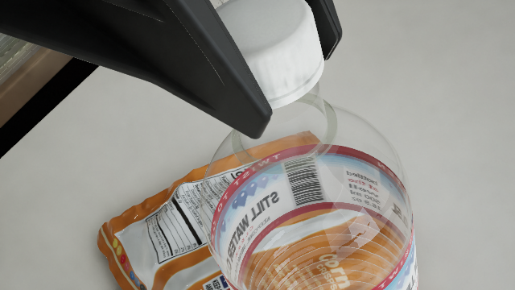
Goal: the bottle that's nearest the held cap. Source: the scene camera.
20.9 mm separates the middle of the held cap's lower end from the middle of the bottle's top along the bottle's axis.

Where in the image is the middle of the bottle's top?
(282, 128)

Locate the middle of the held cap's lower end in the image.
(267, 71)

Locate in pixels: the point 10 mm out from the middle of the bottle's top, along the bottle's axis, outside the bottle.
(275, 101)

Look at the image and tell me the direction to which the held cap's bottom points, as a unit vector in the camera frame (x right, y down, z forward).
[0.25, 0.68, 0.69]

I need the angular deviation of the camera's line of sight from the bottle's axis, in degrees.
45

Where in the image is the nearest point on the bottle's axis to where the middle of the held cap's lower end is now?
(265, 70)

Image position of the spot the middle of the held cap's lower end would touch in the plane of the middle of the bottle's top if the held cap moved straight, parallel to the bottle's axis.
(284, 129)
